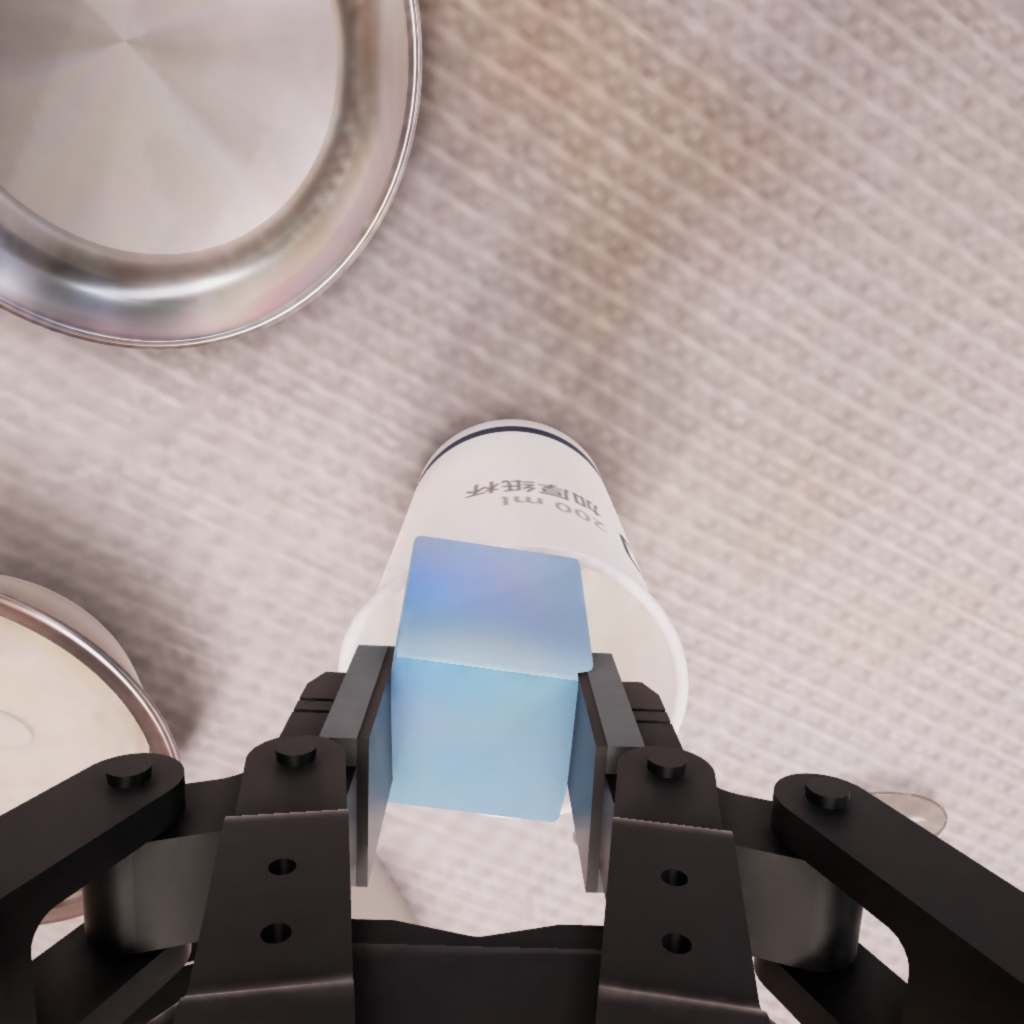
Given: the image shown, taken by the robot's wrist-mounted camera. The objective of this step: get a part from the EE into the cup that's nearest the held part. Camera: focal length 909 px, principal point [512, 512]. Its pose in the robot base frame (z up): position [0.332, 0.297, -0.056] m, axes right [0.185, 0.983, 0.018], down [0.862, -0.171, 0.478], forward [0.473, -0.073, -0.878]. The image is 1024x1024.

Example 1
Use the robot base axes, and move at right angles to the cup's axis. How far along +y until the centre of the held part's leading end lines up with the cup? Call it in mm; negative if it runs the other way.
1.1
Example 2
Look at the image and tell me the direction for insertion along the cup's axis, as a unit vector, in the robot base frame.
[0.00, 0.00, -1.00]
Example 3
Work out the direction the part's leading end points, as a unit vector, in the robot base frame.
[0.00, 0.01, -1.00]
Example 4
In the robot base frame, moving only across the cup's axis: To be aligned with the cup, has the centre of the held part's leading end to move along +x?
yes
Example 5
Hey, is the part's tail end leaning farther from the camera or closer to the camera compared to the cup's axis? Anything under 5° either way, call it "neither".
neither
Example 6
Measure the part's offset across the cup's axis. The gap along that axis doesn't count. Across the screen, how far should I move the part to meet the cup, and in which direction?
5.6 mm to the right
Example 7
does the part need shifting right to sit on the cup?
yes
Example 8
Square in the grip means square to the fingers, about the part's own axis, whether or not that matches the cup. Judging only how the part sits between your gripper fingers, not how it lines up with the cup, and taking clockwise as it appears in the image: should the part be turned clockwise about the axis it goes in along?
No
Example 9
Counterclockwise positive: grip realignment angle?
+7°
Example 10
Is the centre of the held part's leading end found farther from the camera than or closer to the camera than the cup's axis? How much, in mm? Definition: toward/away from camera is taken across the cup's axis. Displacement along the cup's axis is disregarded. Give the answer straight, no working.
24.0 mm closer
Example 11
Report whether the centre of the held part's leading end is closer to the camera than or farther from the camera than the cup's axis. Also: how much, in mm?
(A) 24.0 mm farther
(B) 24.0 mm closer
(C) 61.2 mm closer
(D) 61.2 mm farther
B
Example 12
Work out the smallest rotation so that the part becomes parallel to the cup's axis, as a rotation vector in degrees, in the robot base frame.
[-1, 0, 0]
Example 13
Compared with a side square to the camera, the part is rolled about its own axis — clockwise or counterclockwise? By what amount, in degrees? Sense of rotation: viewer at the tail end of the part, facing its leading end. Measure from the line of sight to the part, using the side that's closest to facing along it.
7° clockwise
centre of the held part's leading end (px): [485, 611]
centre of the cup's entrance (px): [513, 694]
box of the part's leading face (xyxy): [396, 531, 580, 684]
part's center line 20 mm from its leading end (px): [483, 675]
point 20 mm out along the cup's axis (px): [515, 760]
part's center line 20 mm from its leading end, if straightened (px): [484, 675]
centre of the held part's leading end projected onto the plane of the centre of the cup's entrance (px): [485, 602]
